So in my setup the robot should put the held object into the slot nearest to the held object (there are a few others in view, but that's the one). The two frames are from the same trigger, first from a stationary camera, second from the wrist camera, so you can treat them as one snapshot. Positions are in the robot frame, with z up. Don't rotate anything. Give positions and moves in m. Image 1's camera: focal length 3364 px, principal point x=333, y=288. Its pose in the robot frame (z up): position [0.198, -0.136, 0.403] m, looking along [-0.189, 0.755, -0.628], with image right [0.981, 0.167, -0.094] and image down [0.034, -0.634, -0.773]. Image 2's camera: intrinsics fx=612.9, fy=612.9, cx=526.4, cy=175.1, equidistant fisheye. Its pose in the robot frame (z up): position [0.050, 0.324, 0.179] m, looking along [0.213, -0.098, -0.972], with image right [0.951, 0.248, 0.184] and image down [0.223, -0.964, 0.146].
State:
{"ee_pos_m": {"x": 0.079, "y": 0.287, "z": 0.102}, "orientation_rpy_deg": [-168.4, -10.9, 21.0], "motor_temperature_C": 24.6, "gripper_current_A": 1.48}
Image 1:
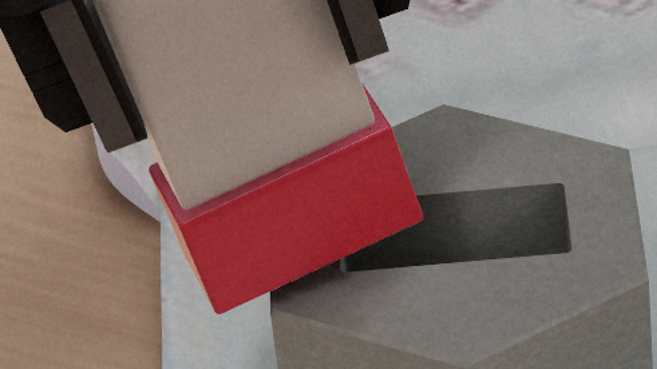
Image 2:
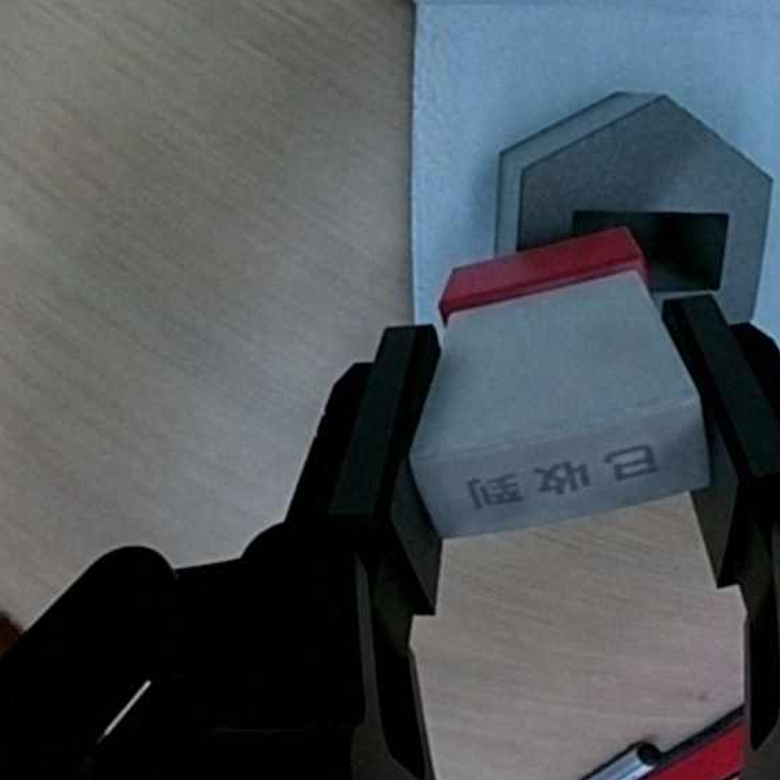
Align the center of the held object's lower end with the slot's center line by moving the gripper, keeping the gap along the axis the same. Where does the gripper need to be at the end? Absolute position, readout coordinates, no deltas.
{"x": 0.102, "y": 0.298, "z": 0.102}

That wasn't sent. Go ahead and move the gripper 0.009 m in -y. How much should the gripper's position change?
{"x": 0.000, "y": -0.009, "z": 0.000}
